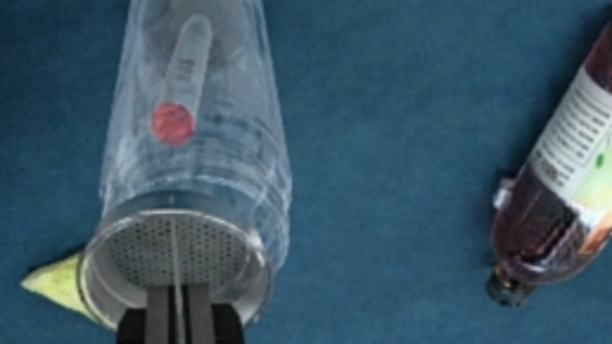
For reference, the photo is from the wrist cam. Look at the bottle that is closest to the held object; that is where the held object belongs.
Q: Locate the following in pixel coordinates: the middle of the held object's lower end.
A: x=177, y=252
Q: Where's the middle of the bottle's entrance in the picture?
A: x=196, y=249
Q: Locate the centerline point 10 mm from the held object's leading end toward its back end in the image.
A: x=176, y=277
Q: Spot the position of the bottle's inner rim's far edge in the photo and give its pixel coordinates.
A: x=194, y=305
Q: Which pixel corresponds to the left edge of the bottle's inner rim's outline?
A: x=111, y=247
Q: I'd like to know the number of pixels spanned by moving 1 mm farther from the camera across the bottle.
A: 2.3
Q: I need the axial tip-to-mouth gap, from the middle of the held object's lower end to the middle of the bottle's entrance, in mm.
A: 23
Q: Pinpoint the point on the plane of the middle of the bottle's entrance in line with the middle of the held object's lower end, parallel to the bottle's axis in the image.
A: x=179, y=199
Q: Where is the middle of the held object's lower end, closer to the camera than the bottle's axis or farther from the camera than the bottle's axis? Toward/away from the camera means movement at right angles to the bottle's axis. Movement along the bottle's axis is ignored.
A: Closer
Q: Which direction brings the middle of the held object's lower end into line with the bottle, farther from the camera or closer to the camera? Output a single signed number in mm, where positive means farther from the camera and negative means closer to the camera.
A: 20
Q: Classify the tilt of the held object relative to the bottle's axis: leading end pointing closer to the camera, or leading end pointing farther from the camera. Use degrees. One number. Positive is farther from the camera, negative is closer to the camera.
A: 1
